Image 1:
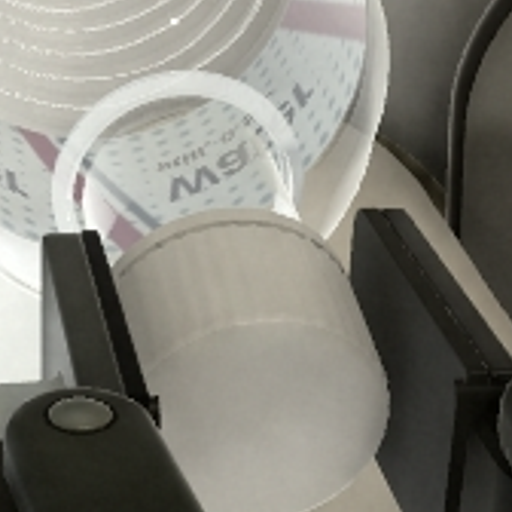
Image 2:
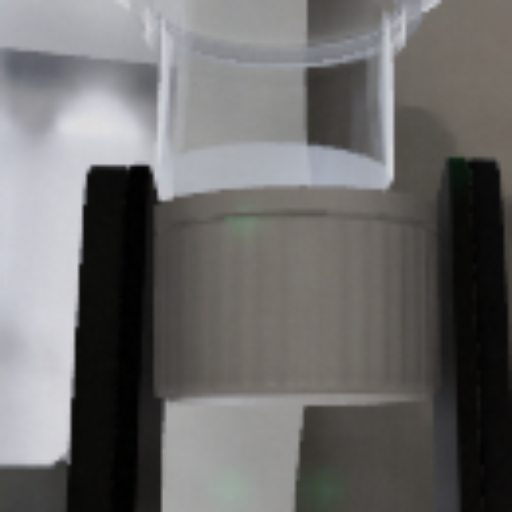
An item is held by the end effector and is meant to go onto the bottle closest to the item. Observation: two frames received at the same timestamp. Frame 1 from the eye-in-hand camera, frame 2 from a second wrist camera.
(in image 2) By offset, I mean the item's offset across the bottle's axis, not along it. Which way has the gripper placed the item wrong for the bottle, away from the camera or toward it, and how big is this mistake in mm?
Away from the camera, 5.1 mm.
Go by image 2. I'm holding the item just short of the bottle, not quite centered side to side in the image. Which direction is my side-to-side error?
Rightward.
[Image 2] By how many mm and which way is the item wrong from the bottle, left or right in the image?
2.0 mm right
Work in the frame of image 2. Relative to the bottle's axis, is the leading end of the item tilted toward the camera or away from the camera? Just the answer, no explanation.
toward
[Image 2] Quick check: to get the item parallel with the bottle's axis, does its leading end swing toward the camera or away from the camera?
away
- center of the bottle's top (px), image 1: (201, 266)
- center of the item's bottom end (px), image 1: (220, 317)
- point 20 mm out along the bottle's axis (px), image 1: (237, 375)
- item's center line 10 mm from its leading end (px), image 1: (238, 377)
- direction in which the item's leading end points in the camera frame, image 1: [-0.07, -0.58, 0.81]
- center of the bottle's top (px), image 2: (272, 180)
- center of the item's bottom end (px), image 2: (294, 213)
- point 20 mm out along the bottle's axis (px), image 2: (271, 393)
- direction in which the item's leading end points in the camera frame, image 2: [-0.01, -0.93, 0.37]
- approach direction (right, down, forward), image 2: [0.00, -0.89, 0.45]
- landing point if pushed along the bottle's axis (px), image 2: (294, 195)
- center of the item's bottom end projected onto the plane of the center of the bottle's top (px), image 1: (217, 308)
